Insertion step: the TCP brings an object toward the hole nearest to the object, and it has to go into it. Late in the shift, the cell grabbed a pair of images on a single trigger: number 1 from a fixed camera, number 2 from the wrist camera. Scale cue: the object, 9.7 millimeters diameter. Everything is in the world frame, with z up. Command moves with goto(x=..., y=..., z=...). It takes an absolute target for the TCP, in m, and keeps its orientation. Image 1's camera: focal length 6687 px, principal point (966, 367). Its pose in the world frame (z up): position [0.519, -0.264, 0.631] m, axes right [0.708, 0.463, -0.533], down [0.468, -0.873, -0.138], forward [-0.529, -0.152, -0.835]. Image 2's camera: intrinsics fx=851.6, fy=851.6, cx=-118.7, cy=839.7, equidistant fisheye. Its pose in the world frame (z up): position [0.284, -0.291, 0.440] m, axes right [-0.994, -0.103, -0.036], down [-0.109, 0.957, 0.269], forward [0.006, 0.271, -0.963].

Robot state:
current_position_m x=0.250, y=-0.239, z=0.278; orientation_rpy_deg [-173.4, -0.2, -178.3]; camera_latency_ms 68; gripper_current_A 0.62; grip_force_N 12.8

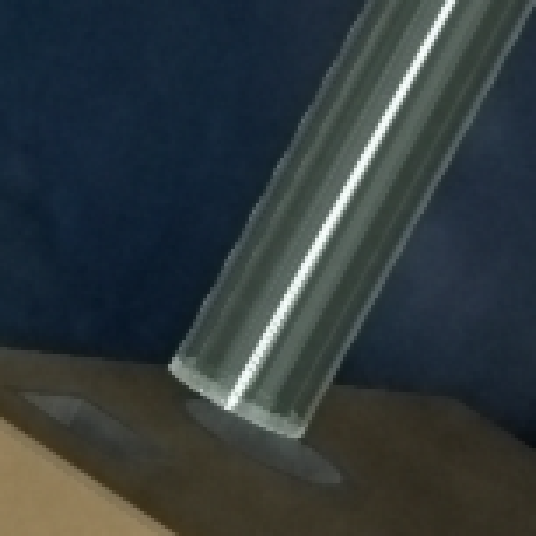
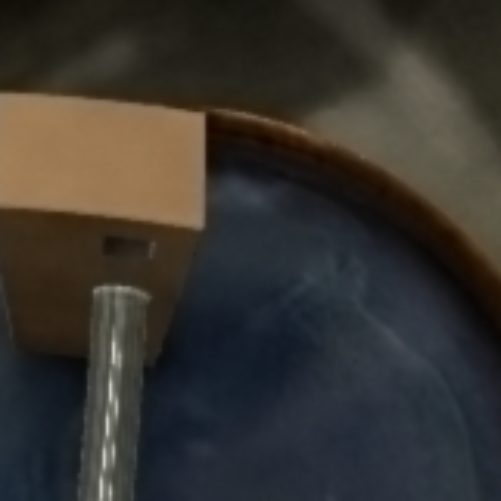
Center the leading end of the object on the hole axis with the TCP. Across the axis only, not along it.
goto(x=0.249, y=-0.239, z=0.272)
